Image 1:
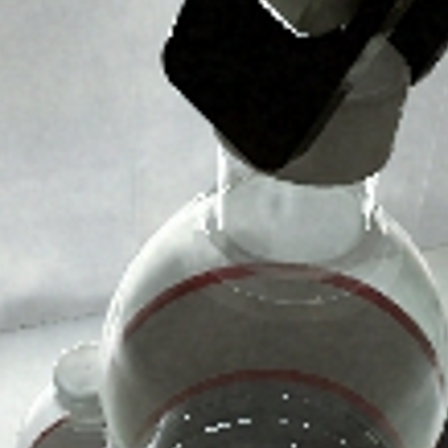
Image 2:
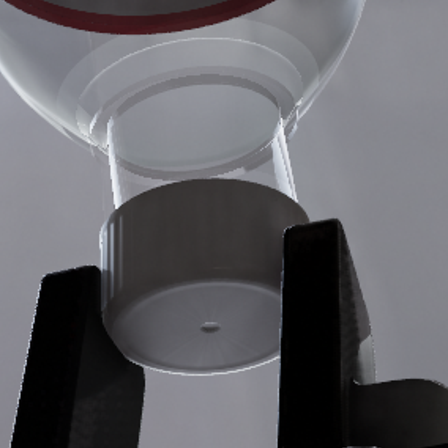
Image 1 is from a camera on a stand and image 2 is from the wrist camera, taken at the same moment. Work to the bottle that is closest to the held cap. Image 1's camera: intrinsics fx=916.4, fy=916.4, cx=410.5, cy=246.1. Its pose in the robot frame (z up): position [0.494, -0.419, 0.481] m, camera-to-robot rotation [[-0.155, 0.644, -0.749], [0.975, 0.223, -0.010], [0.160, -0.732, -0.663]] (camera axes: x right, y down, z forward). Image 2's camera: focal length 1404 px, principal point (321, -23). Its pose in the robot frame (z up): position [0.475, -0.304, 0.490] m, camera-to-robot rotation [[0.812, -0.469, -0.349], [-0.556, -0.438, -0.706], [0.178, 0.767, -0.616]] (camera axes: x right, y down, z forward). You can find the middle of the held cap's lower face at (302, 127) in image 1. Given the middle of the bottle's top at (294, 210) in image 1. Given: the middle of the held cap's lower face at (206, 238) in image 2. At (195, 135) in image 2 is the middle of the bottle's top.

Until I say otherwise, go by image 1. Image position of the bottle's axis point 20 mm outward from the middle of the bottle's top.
(305, 106)
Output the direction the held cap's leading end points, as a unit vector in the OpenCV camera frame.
[-0.26, 0.72, 0.64]
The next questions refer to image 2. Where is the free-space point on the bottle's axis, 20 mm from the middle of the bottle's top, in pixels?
(214, 265)
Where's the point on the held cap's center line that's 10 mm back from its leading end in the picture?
(209, 307)
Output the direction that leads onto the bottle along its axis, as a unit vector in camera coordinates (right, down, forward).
[-0.18, -0.77, 0.62]
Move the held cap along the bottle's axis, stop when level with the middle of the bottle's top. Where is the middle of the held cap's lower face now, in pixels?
(191, 138)
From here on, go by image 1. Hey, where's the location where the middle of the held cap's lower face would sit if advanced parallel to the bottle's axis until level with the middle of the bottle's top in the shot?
(294, 207)
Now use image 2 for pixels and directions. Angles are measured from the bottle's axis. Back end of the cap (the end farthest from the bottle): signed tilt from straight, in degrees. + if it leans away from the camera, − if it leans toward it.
-3.8°
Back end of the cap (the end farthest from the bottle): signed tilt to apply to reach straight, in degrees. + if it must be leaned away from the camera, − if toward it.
3.8°
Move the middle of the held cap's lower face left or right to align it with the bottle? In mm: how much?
right, 1 mm
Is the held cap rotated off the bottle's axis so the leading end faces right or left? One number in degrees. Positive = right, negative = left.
4.7
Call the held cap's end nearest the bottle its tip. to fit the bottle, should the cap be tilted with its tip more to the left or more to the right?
left
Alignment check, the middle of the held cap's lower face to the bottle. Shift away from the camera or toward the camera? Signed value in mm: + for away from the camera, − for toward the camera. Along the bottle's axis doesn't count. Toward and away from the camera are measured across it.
-1
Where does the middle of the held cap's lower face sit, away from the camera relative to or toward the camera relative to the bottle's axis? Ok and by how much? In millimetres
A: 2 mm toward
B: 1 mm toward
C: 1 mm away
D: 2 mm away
C
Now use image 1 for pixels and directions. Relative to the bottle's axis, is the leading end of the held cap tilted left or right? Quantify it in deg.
left, 6.1°
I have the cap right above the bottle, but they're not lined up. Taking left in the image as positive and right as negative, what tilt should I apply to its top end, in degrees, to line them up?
6.1°
